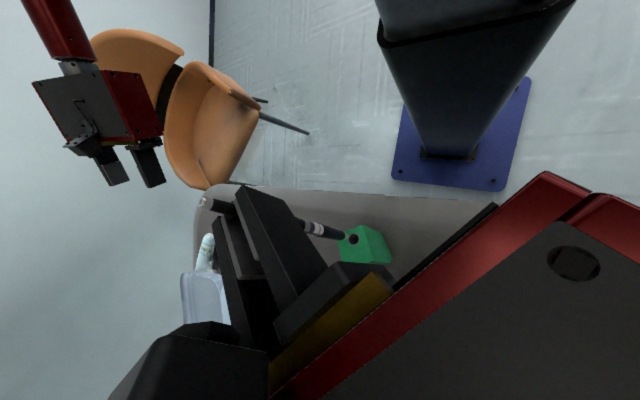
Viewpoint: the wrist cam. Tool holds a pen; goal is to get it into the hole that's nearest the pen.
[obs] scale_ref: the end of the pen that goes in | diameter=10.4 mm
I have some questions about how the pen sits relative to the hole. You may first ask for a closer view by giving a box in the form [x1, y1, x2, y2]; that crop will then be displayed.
[310, 180, 410, 280]
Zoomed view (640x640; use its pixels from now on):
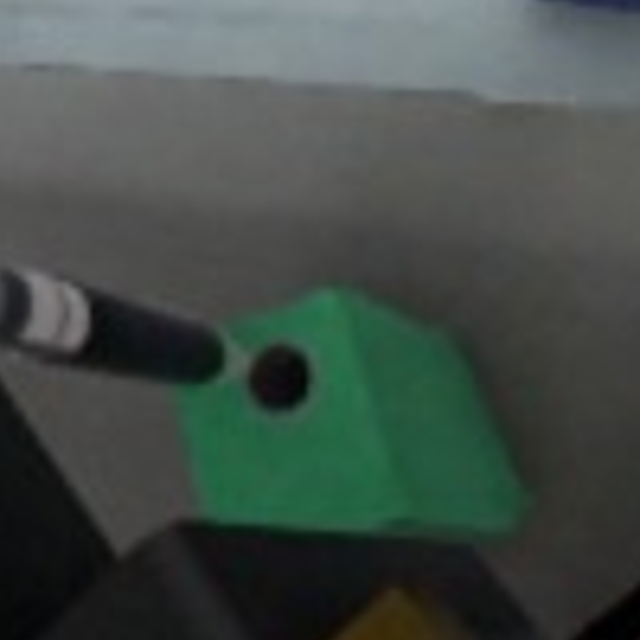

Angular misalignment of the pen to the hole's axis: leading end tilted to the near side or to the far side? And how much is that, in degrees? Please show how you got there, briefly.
If it were straight, the pen would be seen about 28° from end-on
It's seen about 27° from end-on
Its tail end leans 28 - 27 = 1° to the near side, so its leading end points to the far side
=> Far side, 1°

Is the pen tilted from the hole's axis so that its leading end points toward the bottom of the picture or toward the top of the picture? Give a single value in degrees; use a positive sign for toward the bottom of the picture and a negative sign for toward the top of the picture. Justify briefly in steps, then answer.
Leading end at (244, 366)
50 mm back along its center line: (66, 323)
If it were straight, that would be at (64, 310)
The difference has a component of 12.2 px toward the bottom of the picture
At about 7.97 px/mm, that's 12.2 / 7.97 = 1.5 mm
Its tail end leans asin(1.5 / 50) = 2° that way, so its leading end points toward the top of the picture
=> -2

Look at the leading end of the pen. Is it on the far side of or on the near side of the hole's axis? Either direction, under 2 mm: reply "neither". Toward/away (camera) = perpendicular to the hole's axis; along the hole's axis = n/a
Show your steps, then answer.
Leading end at (244, 366), hole at (279, 378)
Gap along the axis ≈ 19.3 mm
Pushed straight in, it lands at (296, 382)
Its miss has a component of 17.8 px to the near side
Scale that way ≈ 5.43 px/mm
Offset = 17.8 / 5.43 = 3.3 mm
=> Near side
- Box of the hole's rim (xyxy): [248, 344, 310, 413]
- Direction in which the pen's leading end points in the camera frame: [0.56, 0.25, 0.79]
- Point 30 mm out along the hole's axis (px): (193, 351)
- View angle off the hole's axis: 26°
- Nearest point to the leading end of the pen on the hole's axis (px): (226, 362)
